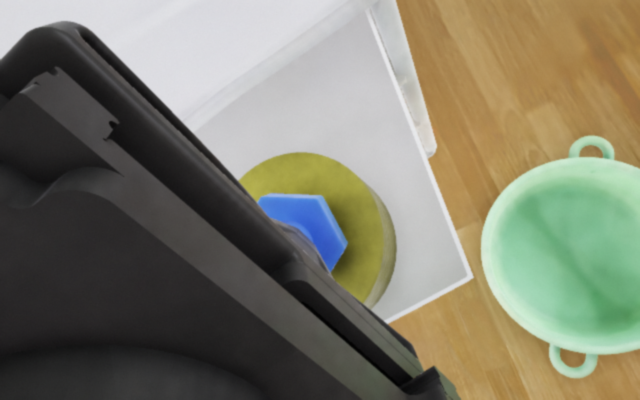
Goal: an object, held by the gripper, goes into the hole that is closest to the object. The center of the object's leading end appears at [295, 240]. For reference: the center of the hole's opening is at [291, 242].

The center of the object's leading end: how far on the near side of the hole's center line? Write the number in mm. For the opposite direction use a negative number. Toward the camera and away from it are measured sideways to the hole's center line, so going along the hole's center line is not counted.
5.9
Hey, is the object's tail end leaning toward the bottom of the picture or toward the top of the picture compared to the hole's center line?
Down
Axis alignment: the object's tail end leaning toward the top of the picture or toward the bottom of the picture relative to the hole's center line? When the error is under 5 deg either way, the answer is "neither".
Down
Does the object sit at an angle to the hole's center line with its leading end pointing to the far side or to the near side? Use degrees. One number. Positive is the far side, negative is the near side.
13
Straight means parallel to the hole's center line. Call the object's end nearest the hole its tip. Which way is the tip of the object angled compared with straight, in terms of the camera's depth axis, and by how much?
Away from the camera, 13°
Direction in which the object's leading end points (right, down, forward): [0.17, -0.11, 0.98]
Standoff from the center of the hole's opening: 9.1 mm
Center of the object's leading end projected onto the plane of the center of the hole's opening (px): [302, 241]
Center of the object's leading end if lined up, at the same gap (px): [283, 240]
